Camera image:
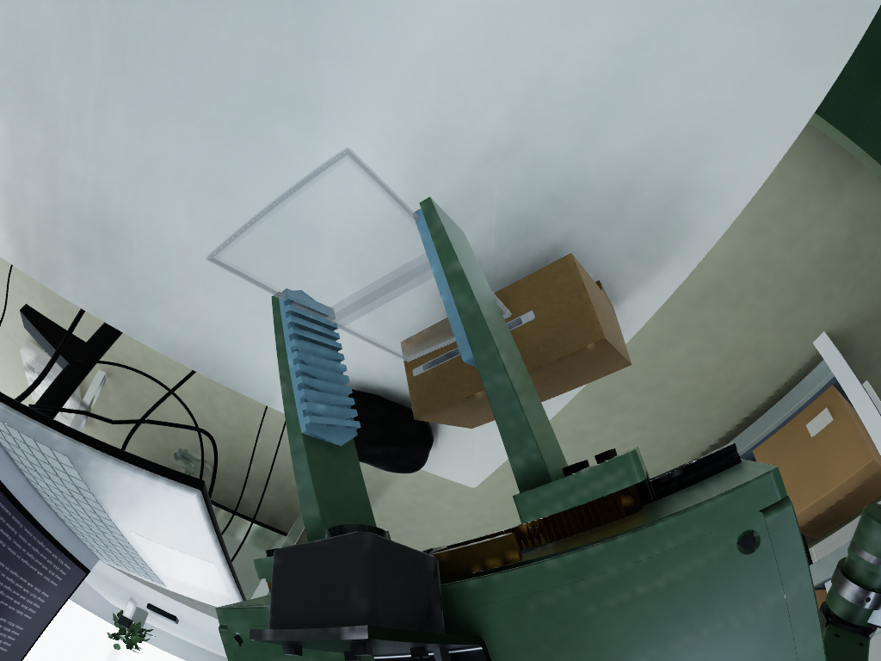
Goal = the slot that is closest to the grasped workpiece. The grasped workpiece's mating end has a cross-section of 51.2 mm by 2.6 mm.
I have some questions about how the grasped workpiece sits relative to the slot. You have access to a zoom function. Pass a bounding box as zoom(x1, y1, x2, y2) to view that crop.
zoom(160, 0, 600, 440)
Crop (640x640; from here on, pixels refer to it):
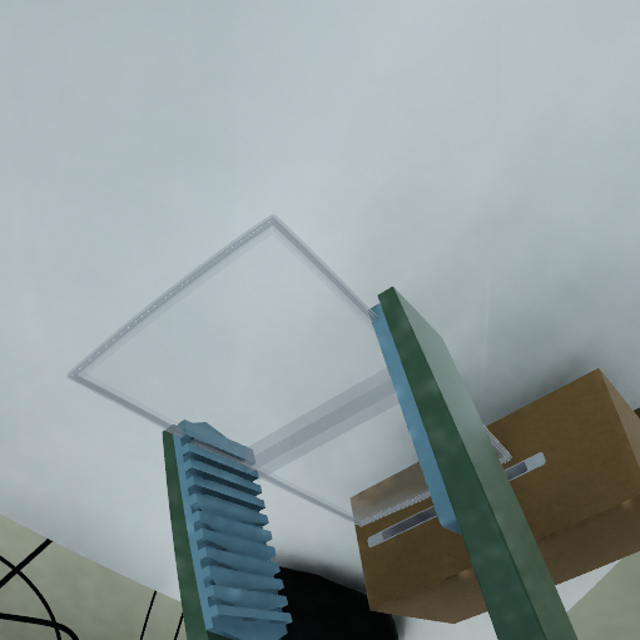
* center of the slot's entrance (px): (450, 503)
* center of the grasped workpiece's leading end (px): (433, 493)
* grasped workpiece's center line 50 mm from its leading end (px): (339, 427)
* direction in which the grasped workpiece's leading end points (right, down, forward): [0.46, 0.32, 0.83]
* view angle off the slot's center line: 35.2°
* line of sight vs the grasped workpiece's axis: 31.8°
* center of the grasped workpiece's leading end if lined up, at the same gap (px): (440, 498)
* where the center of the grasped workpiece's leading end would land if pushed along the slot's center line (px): (443, 497)
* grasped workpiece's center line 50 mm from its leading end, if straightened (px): (316, 440)

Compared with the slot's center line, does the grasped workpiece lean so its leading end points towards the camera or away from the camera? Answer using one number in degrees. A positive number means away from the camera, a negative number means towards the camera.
5.6

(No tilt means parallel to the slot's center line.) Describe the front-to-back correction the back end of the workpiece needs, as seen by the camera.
Leaning away from the camera

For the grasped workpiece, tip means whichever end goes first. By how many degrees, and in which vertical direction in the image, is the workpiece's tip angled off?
5.6° down

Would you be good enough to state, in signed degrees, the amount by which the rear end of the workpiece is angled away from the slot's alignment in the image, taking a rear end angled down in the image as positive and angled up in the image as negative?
-5.6°

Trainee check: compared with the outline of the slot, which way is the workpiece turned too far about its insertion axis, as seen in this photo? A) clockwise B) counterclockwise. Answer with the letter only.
B

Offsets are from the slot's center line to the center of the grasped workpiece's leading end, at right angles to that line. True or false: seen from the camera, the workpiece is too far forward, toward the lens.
False

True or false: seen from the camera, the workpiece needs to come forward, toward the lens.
True
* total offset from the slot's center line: 3.3 mm
